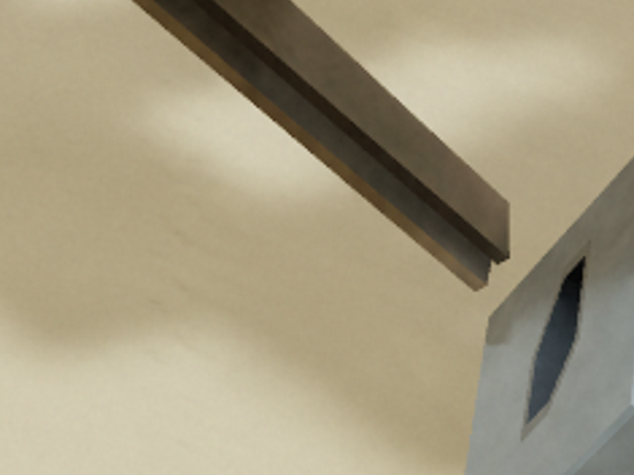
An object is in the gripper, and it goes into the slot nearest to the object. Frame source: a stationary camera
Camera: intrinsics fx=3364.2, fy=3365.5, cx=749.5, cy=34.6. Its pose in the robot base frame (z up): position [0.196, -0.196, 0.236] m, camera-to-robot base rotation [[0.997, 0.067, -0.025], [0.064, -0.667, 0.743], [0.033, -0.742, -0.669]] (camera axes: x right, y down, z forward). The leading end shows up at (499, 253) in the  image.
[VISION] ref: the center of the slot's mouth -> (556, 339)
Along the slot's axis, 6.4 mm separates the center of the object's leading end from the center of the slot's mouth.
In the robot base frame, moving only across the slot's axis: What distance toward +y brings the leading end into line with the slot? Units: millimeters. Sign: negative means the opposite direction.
-7
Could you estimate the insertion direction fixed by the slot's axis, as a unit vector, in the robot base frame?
[0.85, 0.00, -0.52]
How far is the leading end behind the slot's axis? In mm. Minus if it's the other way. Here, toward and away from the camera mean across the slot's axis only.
5
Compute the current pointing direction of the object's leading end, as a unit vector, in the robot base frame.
[0.66, -0.02, -0.75]
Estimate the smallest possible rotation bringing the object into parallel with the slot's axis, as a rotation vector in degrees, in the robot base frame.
[1, -17, 1]
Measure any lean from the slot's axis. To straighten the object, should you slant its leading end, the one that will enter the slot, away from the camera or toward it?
toward
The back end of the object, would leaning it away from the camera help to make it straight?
Yes
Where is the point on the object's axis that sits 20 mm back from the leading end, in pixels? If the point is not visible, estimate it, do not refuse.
(339, 113)
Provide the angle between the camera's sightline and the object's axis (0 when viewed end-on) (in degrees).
63
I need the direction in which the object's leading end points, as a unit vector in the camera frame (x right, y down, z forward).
[0.63, 0.62, 0.47]
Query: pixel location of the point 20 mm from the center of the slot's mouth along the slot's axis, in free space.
(352, 239)
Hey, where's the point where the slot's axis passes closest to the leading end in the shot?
(492, 307)
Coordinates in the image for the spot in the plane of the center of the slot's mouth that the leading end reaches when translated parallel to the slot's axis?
(562, 284)
